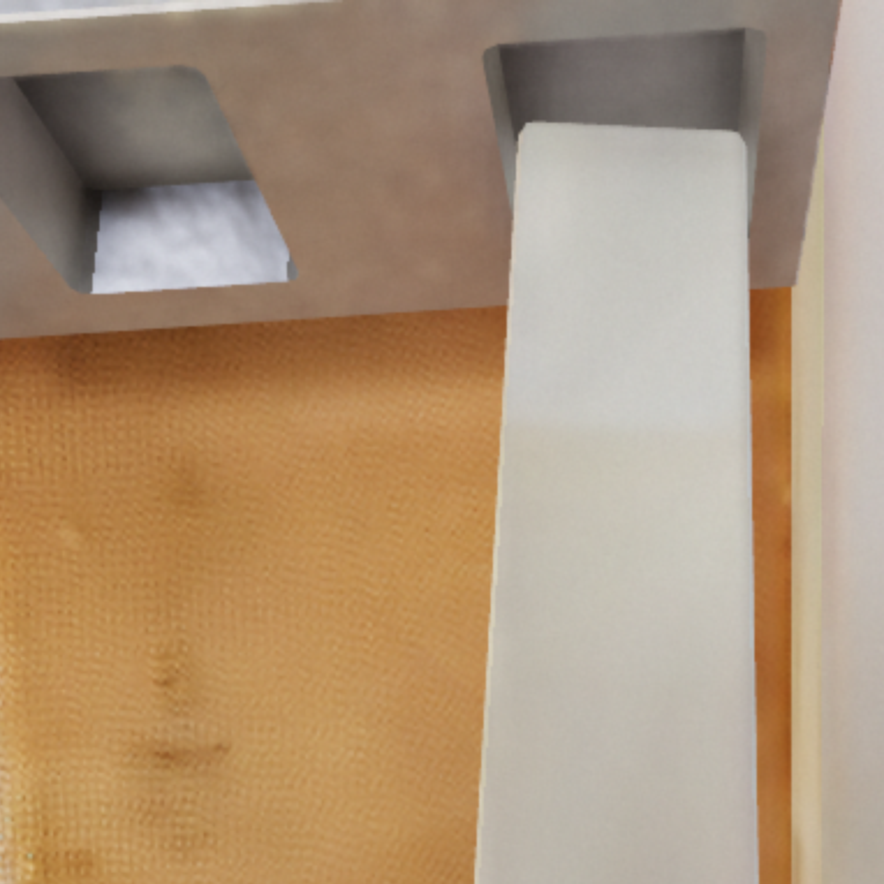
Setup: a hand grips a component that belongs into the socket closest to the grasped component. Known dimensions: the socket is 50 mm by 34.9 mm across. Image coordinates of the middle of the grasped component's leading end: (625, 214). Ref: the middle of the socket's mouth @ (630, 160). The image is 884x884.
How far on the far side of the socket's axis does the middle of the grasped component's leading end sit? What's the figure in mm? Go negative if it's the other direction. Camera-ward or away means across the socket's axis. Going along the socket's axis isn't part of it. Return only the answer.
10.3

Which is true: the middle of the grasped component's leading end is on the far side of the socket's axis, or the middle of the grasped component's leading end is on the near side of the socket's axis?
far side

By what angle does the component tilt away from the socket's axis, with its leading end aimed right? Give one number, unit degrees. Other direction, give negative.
4

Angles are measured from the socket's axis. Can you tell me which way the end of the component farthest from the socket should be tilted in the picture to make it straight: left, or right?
Right

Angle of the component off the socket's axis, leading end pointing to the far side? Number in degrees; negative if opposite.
-1

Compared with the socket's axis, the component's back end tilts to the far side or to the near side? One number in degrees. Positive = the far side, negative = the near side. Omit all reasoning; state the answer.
1

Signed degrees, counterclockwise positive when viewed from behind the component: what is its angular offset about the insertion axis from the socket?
-5

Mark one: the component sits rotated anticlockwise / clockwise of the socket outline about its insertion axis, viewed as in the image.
clockwise

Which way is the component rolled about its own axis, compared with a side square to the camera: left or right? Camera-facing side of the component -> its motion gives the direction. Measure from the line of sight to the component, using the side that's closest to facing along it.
right

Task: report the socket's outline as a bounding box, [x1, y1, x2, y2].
[479, 26, 768, 265]

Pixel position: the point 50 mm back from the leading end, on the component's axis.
(618, 544)

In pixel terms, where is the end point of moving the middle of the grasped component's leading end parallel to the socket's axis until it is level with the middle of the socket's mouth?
(625, 204)
